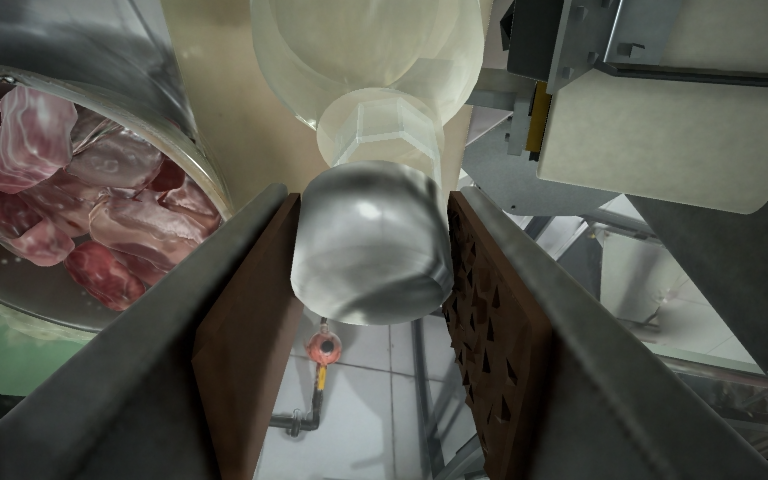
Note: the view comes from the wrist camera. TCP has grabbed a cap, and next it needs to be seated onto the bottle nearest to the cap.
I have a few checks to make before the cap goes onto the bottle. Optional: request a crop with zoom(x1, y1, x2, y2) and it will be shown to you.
zoom(210, 80, 500, 370)
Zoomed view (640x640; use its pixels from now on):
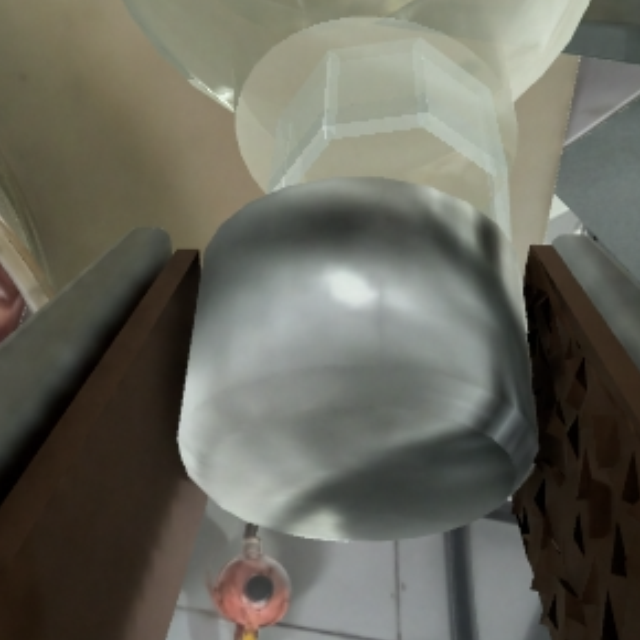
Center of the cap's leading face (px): [361, 288]
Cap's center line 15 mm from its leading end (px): [358, 429]
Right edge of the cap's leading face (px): [521, 288]
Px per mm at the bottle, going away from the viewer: 8.6
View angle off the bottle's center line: 34°
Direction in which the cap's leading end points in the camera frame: [0.00, -0.84, 0.55]
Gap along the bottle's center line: 6.4 mm
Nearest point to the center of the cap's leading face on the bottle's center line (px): [395, 265]
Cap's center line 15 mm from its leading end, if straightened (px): [362, 401]
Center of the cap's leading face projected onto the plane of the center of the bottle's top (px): [361, 249]
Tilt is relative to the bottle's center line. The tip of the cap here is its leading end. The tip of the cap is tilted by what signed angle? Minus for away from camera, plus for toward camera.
+15°
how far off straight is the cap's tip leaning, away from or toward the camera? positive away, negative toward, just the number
-15°
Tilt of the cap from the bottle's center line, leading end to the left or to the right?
Right
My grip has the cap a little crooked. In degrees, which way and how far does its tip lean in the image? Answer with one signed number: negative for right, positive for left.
-2°
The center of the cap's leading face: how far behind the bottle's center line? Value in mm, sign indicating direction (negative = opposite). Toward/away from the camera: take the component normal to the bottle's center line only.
2.6
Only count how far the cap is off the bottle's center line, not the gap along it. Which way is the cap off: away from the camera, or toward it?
away
